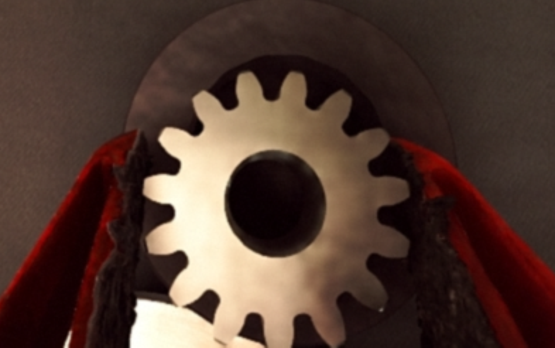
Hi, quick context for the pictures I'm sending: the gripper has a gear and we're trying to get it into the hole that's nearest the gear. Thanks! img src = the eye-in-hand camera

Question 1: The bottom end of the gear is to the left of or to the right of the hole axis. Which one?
Left

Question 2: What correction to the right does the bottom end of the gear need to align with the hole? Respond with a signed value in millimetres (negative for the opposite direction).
5.0

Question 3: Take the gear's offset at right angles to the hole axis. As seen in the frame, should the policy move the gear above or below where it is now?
Above

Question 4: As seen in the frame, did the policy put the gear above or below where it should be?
Below

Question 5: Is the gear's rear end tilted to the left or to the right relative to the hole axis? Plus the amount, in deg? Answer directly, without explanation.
1° left

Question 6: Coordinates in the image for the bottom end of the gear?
(265, 198)

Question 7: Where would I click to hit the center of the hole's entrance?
(286, 154)

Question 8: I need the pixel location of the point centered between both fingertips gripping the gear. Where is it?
(267, 166)

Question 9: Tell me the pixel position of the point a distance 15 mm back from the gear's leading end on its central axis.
(270, 200)

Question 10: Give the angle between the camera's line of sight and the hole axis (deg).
7

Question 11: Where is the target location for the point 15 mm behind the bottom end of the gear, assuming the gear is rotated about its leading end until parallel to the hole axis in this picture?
(272, 201)

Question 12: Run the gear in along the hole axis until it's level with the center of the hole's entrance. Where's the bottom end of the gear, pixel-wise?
(264, 197)
